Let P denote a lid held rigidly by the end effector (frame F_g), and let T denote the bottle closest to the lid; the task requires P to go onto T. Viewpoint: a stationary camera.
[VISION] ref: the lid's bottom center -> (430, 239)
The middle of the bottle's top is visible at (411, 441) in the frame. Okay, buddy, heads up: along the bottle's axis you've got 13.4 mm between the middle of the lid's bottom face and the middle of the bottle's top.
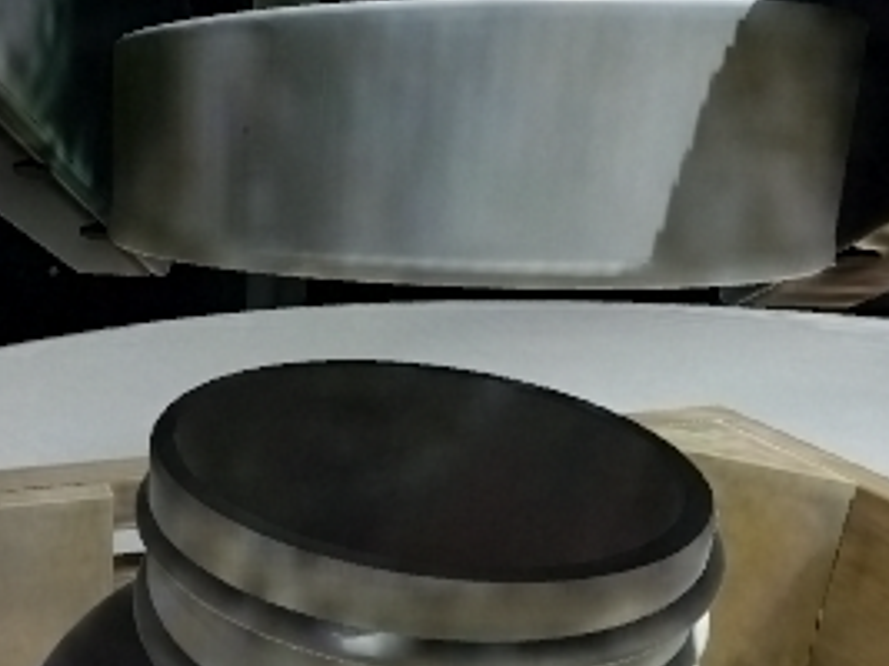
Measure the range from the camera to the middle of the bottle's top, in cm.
6.4 cm

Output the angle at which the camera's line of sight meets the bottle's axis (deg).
68

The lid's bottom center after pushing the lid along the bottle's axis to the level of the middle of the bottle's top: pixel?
(408, 440)

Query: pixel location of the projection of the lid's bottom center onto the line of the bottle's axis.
(432, 240)

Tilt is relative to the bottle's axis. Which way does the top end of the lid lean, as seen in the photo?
Left

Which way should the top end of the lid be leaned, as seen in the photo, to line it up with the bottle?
Right

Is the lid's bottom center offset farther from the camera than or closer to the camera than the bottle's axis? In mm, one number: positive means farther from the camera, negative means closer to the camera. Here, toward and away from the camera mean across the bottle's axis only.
0.1

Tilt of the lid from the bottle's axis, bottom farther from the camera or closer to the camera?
closer

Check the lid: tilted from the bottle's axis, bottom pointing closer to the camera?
yes

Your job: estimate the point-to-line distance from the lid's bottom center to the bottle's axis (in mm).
0.2
